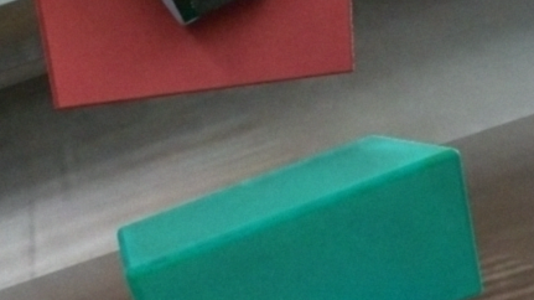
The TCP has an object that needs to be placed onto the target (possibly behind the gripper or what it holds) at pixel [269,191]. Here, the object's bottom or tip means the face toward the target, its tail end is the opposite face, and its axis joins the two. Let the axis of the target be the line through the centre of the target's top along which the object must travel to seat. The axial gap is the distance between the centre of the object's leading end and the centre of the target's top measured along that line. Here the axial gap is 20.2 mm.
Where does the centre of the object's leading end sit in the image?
(198, 90)

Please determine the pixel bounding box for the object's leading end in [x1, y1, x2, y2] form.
[54, 71, 355, 110]

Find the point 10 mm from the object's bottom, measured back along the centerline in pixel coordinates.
(193, 44)

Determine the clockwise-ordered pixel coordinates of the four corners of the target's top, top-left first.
(113, 228), (374, 132), (464, 145), (122, 275)

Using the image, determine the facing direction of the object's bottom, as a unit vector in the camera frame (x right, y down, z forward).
[0.12, 0.96, 0.25]

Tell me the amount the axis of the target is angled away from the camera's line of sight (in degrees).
74°

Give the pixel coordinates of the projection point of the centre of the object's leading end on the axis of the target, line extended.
(239, 87)

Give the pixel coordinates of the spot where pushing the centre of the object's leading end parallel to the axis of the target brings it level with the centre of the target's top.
(224, 174)

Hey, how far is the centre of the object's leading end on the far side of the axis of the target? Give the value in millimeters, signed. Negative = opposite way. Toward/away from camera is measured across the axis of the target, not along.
24.8

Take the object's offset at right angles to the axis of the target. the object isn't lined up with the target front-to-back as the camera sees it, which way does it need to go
forward, toward the camera

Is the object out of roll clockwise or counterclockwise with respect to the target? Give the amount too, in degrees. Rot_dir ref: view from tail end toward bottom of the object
clockwise, 3°

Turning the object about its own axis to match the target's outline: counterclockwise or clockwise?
counterclockwise

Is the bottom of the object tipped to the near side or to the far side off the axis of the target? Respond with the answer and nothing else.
near side

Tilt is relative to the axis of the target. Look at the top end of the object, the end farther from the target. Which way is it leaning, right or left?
Right

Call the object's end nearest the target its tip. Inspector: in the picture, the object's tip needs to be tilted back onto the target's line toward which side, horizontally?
Right
